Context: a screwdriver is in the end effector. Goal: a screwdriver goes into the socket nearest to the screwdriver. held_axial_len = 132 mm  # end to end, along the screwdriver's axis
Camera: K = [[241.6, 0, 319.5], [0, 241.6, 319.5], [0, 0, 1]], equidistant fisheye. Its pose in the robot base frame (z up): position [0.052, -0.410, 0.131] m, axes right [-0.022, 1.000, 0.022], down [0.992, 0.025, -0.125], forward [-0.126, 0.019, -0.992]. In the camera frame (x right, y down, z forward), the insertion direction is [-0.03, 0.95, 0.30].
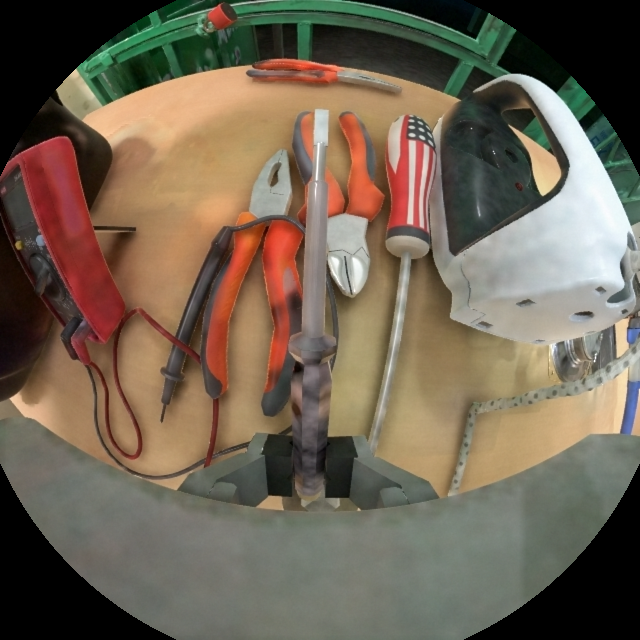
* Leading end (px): (308, 492)
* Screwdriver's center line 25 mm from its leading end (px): (309, 459)
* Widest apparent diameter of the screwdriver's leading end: 23 px
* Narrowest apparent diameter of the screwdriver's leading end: 18 px
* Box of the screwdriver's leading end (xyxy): [297, 483, 320, 501]
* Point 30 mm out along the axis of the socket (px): (323, 457)
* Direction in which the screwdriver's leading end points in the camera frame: [-0.04, 0.95, 0.32]
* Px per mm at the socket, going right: 2.3
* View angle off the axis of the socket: 30 degrees
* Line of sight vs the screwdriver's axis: 30 degrees
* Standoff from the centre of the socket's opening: 1 mm
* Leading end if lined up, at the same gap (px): (320, 497)
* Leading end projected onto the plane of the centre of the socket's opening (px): (308, 494)
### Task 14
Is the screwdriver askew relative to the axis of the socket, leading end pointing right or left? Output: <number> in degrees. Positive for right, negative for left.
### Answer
-1
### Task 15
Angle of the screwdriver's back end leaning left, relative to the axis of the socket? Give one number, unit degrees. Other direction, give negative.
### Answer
-1
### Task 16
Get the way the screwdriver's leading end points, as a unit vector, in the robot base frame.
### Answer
[0.90, -0.01, -0.44]
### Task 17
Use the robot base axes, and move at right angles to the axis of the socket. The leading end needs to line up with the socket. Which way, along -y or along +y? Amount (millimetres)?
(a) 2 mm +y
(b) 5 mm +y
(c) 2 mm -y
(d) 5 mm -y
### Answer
b
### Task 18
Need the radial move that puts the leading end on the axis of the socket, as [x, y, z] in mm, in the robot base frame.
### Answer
[1.1, 4.9, 2.4]
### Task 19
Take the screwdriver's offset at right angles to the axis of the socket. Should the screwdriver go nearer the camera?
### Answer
Yes
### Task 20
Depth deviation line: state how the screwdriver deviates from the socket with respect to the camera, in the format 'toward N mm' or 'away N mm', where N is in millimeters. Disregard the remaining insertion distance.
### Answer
away 3 mm
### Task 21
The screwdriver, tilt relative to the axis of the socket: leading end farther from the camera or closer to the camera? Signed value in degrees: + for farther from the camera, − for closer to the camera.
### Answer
1
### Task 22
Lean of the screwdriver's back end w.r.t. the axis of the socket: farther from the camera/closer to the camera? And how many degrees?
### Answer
1 degree closer
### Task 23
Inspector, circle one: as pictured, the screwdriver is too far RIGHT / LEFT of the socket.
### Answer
Left
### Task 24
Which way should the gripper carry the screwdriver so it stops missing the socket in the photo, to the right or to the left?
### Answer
It should carry it to the right.
